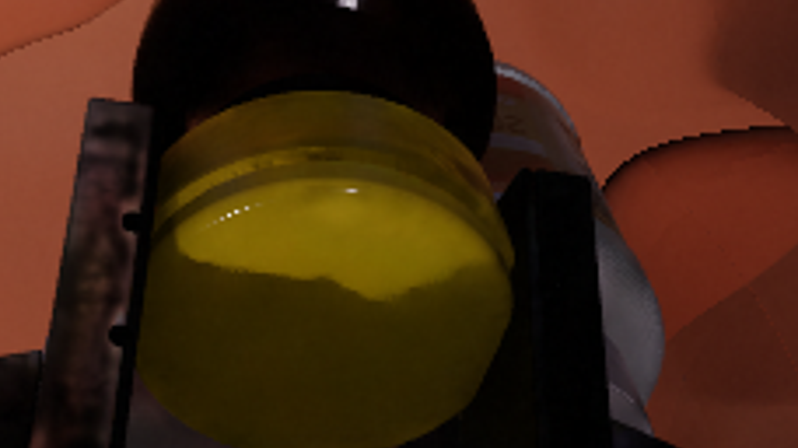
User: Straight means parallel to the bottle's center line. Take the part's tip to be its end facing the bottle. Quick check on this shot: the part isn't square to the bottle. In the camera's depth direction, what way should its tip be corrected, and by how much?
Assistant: Away from the camera, 9°
